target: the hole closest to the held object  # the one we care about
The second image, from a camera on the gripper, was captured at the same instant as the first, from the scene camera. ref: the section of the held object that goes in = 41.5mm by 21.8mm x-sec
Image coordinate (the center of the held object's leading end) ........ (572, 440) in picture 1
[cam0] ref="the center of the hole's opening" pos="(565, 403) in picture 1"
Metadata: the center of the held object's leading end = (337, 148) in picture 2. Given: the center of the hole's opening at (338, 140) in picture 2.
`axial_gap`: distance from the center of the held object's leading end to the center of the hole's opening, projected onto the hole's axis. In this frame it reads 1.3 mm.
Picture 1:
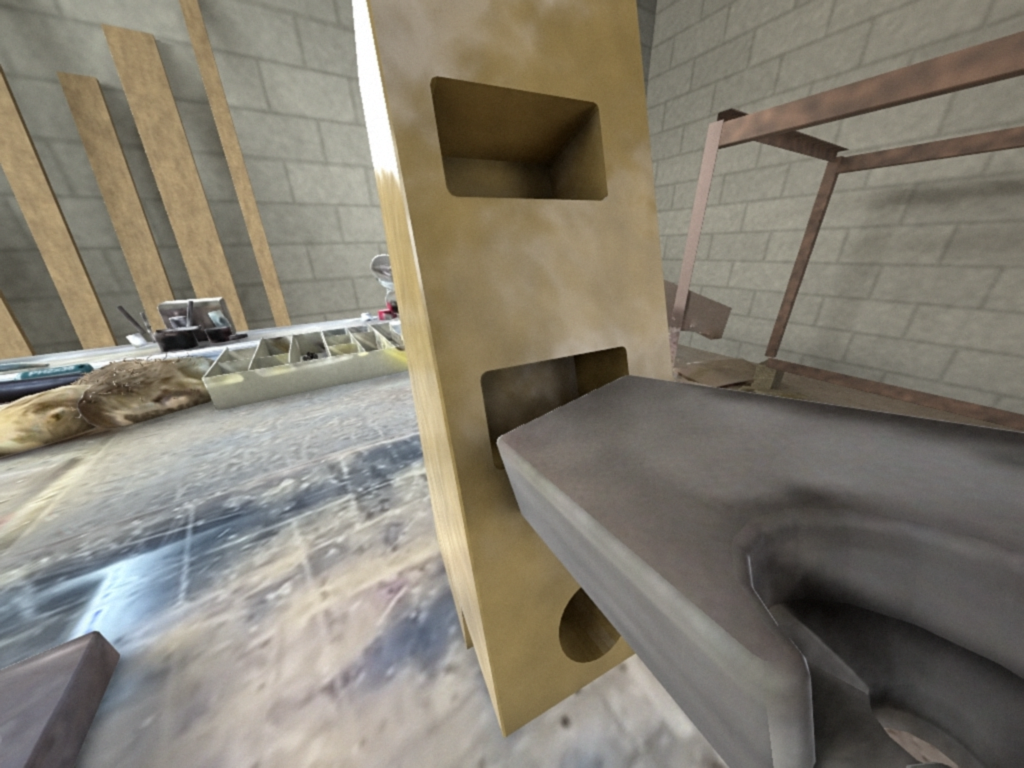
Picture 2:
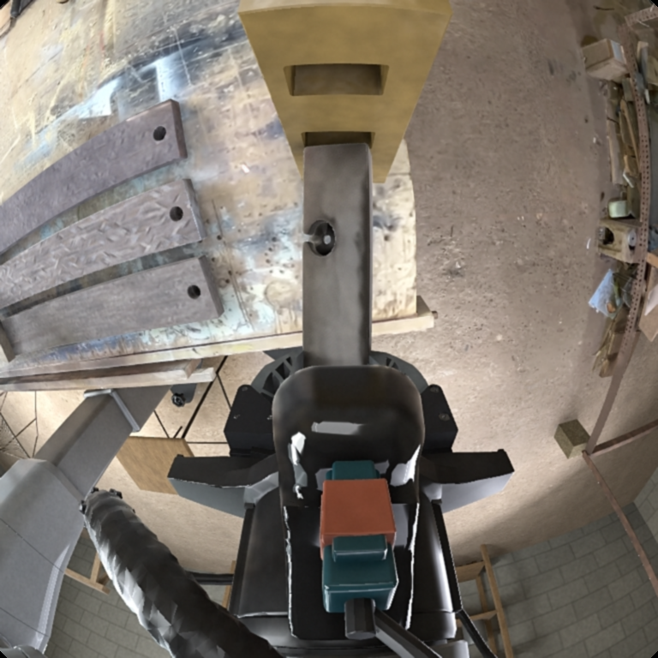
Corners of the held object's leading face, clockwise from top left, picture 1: (491, 437), (619, 374), (636, 443), (520, 513)
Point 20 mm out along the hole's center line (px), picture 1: (618, 414)
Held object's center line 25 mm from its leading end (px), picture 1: (646, 477)
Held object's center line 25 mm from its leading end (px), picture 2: (338, 184)
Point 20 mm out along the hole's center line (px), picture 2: (338, 168)
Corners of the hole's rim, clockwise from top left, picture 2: (300, 132), (375, 132), (372, 148), (304, 149)
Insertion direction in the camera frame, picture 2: [0.00, -0.99, -0.12]
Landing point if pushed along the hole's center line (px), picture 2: (337, 146)
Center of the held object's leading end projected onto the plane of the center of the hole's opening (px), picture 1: (569, 439)
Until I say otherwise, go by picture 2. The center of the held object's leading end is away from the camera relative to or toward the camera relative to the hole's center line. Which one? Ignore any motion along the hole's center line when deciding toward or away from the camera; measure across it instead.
Away
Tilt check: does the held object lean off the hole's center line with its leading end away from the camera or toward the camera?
Toward
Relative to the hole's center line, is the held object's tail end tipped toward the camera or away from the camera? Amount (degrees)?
4° away
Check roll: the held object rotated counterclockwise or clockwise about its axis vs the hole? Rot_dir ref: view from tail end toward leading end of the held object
Counterclockwise
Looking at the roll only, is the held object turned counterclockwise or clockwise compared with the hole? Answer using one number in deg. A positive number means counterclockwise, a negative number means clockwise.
12
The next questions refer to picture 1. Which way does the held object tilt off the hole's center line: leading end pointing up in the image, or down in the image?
Up
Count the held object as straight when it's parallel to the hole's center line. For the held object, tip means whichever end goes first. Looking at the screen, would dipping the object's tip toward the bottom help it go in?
Yes
